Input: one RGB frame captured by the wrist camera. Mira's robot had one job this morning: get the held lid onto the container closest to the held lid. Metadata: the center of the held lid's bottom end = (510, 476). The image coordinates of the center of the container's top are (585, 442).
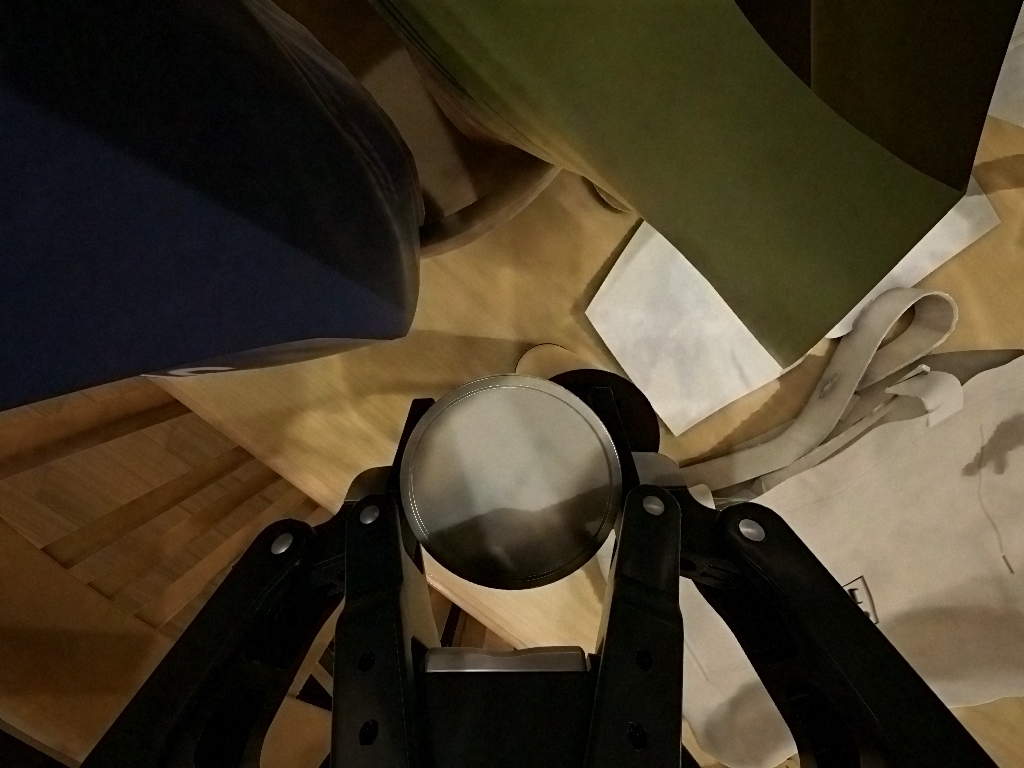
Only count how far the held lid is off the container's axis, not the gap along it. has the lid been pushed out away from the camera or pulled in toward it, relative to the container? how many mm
pulled in toward the camera, 8.5 mm

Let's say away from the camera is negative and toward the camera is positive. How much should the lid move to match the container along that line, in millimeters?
-8.5 mm

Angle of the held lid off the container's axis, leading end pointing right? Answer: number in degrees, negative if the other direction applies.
-0.1

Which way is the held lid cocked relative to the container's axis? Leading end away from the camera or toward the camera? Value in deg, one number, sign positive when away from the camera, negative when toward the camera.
4.4

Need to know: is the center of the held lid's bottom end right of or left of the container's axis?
Left

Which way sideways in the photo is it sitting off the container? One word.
left
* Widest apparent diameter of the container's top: 151 px
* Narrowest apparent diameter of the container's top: 141 px
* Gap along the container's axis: 31.2 mm
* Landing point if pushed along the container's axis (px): (512, 437)
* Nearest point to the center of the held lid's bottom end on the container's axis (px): (607, 482)
